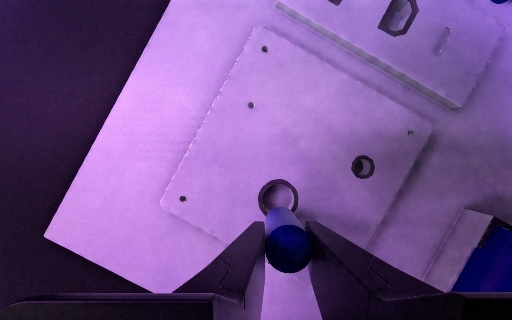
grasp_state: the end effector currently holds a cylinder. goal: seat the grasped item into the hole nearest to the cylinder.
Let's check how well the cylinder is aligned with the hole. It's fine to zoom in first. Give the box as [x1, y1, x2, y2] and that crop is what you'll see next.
[220, 160, 380, 320]
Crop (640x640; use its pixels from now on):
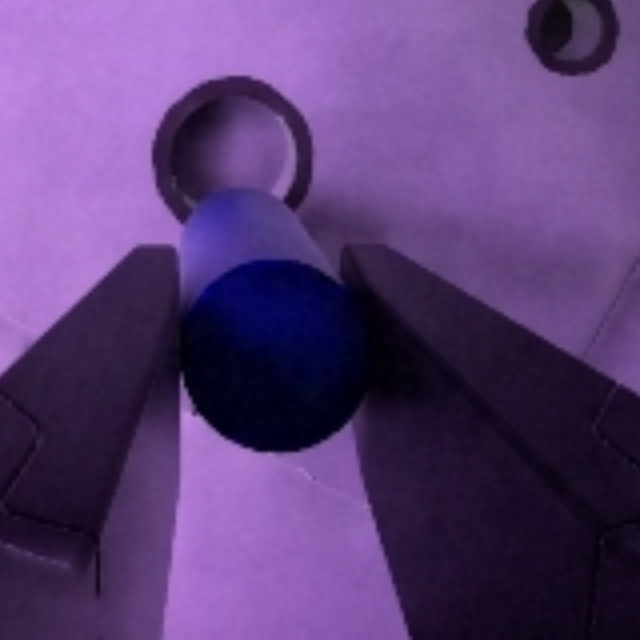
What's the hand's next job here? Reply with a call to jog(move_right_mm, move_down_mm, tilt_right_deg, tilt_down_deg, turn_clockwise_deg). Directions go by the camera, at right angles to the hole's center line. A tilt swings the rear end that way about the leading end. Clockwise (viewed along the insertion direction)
jog(-0.1, -9.6, 4, 5, 0)
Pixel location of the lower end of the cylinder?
[242, 249]
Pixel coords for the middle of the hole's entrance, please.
[233, 159]
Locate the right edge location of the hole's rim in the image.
[297, 159]
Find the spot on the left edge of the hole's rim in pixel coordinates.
[169, 160]
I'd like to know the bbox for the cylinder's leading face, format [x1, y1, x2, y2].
[180, 186, 305, 312]
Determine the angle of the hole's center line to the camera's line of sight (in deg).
12
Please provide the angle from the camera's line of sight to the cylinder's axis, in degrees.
10
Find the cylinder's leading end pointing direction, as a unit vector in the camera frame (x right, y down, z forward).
[0.04, 0.05, 1.00]
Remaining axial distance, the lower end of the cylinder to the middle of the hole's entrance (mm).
Unclear when looking along the axis: roughly 3 to 19 mm. A look from the side would help.
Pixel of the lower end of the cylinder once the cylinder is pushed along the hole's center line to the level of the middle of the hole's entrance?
[233, 230]
